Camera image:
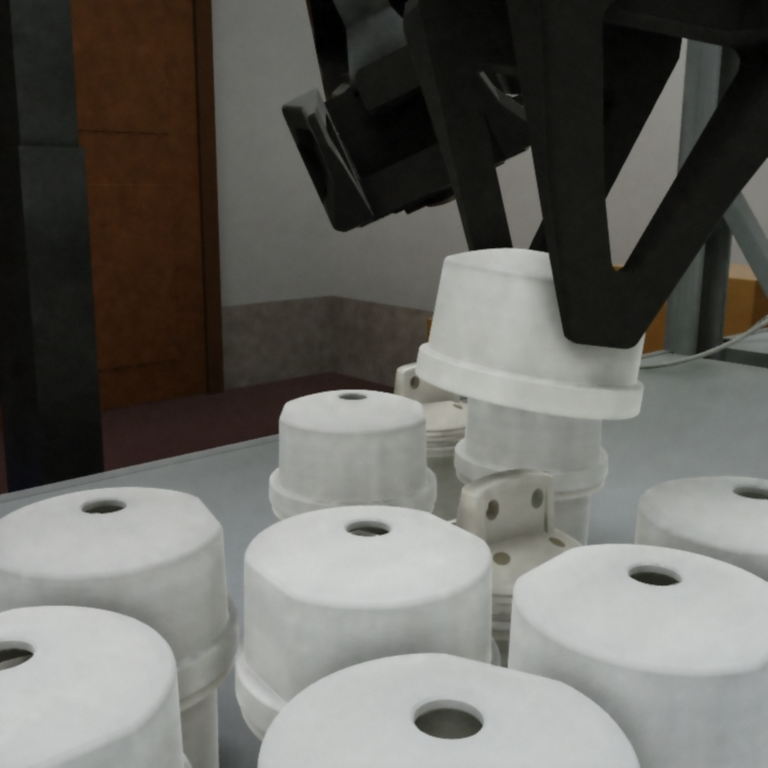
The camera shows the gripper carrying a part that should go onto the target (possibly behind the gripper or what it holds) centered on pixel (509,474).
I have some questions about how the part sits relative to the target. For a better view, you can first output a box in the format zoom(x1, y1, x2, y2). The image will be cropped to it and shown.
zoom(370, 210, 730, 570)
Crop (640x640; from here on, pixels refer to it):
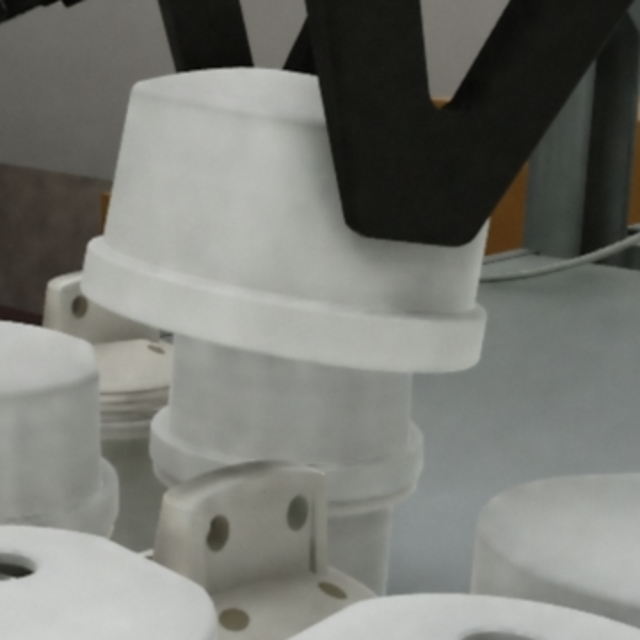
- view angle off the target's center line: 72°
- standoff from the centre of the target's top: 20 mm
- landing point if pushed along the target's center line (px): (269, 473)
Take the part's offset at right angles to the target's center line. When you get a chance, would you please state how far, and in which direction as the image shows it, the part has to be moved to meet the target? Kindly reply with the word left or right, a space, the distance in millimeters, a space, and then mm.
left 3 mm
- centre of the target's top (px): (247, 469)
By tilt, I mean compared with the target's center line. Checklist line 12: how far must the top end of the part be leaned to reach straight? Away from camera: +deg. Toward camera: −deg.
-4°
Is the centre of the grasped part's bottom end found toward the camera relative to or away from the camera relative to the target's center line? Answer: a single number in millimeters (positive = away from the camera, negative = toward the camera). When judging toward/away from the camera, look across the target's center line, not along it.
-1
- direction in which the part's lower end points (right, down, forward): [-0.15, 0.97, 0.18]
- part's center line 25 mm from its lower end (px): (312, 126)
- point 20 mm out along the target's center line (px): (253, 320)
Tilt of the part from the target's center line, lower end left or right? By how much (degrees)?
left, 8°
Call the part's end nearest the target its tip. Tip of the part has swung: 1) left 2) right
1
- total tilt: 9°
